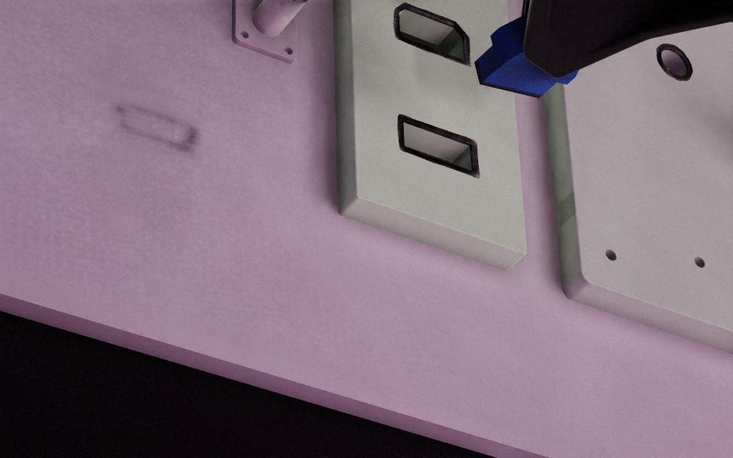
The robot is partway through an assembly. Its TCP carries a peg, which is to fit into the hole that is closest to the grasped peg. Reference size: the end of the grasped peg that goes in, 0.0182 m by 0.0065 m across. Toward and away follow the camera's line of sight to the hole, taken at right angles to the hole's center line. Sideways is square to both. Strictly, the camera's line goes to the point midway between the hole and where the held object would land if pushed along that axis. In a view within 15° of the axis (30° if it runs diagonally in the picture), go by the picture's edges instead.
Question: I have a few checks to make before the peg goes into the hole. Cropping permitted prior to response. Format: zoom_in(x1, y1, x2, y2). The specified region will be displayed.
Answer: zoom_in(340, 0, 570, 230)
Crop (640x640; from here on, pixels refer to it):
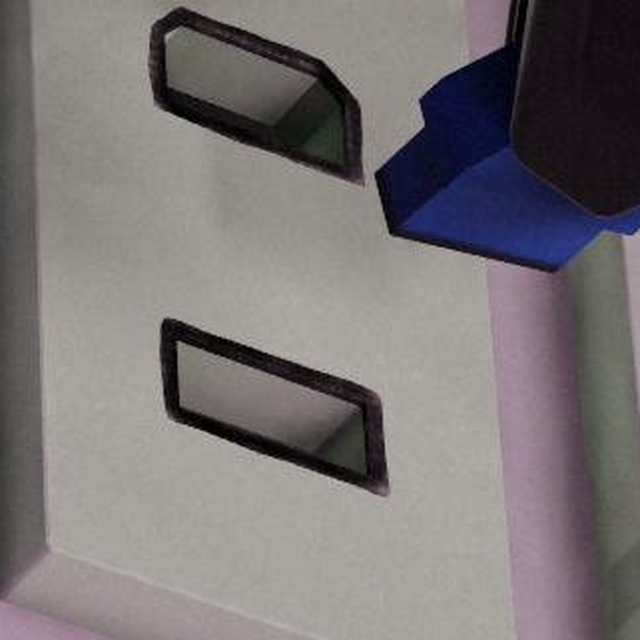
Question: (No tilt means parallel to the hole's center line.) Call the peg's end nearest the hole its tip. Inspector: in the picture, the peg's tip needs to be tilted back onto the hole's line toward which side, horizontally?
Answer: Right
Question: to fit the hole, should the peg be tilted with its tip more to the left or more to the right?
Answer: right
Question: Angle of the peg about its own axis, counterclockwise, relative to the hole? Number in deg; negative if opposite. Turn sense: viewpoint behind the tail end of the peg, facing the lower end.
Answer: 11
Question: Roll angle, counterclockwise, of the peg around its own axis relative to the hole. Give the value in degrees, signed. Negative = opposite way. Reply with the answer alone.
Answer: 11
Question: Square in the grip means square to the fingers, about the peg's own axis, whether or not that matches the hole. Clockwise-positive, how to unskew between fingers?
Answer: +14°
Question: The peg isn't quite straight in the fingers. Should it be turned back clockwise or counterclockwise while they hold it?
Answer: It should be turned back clockwise, 14 degrees.
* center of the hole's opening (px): [274, 405]
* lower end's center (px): [464, 223]
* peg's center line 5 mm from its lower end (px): [499, 191]
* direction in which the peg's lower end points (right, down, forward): [-0.56, 0.50, 0.66]
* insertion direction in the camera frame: [-0.52, 0.52, 0.68]
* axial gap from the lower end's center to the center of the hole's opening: 29.6 mm
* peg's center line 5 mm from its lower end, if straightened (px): [497, 190]
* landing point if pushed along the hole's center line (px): [279, 410]
